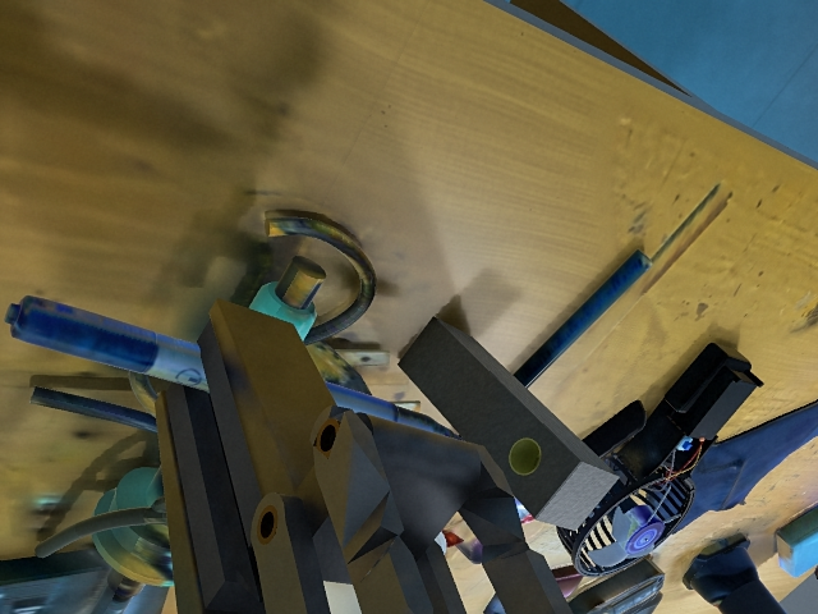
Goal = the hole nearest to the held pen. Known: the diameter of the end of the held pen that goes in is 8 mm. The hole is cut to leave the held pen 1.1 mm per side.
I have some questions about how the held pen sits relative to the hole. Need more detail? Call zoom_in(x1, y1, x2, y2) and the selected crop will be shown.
zoom_in(420, 390, 570, 540)
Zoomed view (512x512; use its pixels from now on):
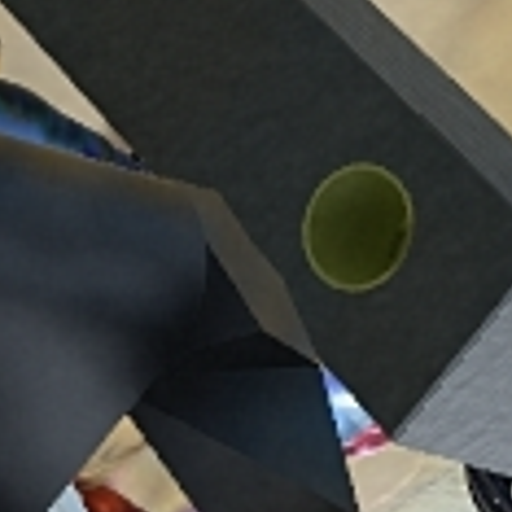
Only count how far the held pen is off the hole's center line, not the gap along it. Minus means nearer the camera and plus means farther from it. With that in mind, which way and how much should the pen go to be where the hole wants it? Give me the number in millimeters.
-8.3 mm
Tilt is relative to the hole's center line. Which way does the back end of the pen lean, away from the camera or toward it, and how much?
Away from the camera, 11 degrees.
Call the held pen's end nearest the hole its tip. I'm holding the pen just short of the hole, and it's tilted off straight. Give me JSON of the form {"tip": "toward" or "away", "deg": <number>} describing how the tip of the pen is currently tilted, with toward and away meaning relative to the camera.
{"tip": "toward", "deg": 11}
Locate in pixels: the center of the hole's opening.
(357, 226)
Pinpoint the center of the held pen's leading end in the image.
(148, 178)
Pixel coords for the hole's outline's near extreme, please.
(404, 243)
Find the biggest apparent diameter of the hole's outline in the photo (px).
117 px
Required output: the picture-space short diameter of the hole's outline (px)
98 px
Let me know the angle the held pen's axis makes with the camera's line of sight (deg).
49 degrees
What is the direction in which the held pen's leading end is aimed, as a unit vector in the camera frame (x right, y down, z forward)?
[0.77, 0.31, 0.56]
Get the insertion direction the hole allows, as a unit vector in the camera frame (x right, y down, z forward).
[0.63, 0.33, 0.71]
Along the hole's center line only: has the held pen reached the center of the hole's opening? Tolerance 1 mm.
no
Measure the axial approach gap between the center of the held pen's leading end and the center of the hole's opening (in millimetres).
19.6 mm
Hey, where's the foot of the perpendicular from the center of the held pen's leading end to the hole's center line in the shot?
(232, 180)
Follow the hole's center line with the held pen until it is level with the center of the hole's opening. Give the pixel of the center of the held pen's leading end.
(275, 224)
